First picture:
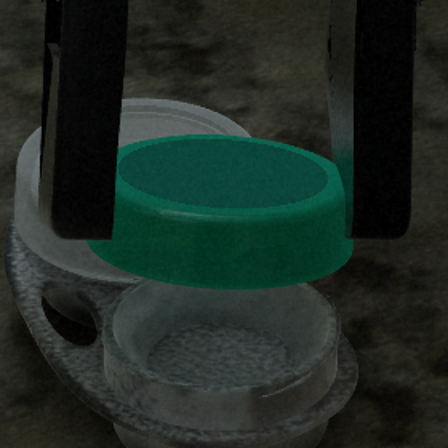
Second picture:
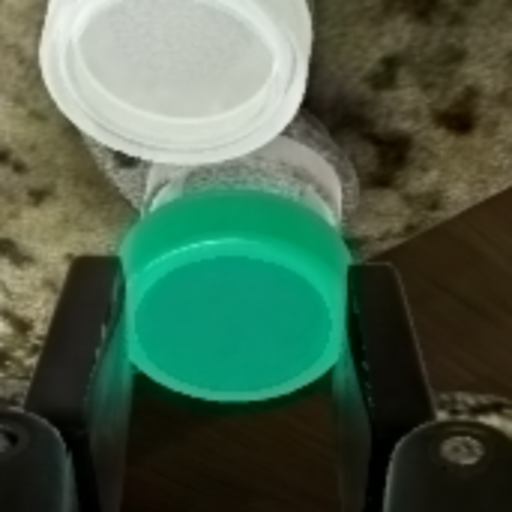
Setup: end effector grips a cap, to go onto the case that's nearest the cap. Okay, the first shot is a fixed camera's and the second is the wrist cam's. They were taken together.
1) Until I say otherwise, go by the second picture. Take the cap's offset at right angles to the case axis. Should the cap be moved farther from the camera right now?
Yes
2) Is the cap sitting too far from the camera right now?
No
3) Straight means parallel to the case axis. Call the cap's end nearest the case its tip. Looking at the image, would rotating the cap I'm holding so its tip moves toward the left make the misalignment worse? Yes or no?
Yes
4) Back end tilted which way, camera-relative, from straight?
Toward the camera.
